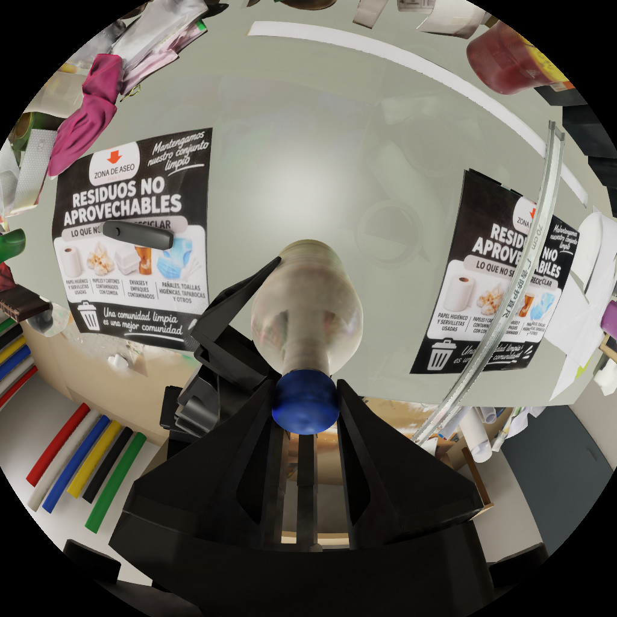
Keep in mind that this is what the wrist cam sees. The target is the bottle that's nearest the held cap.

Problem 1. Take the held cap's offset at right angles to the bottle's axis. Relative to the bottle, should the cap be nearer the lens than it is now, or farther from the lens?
Farther
